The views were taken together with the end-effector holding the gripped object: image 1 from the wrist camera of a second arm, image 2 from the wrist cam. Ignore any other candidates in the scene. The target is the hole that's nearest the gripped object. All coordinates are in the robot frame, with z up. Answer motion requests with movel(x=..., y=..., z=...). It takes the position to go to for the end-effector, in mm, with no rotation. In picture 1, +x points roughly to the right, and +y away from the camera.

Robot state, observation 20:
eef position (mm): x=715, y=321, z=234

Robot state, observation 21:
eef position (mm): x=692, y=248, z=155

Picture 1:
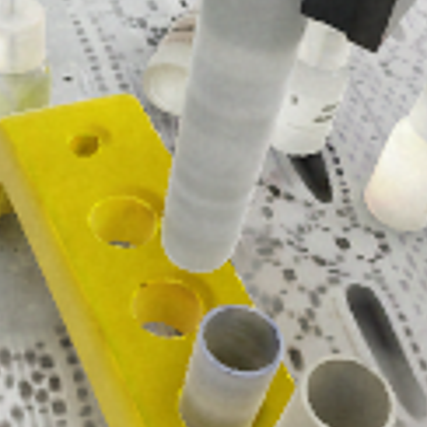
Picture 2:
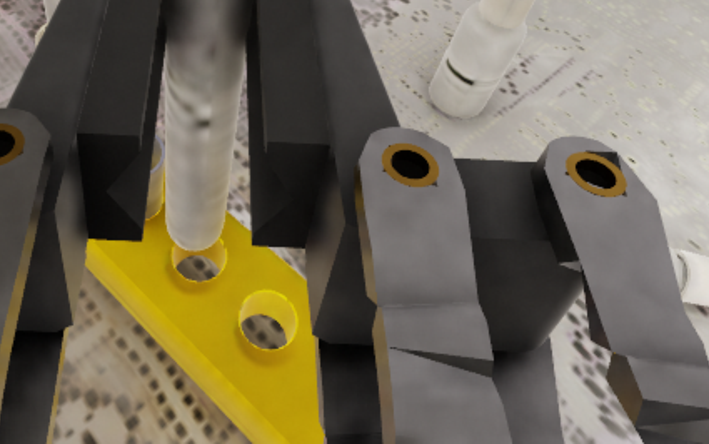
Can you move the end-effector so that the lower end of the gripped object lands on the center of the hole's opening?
movel(x=689, y=247, z=135)

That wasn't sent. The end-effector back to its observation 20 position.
movel(x=715, y=321, z=234)

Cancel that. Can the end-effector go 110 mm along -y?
movel(x=692, y=138, z=155)
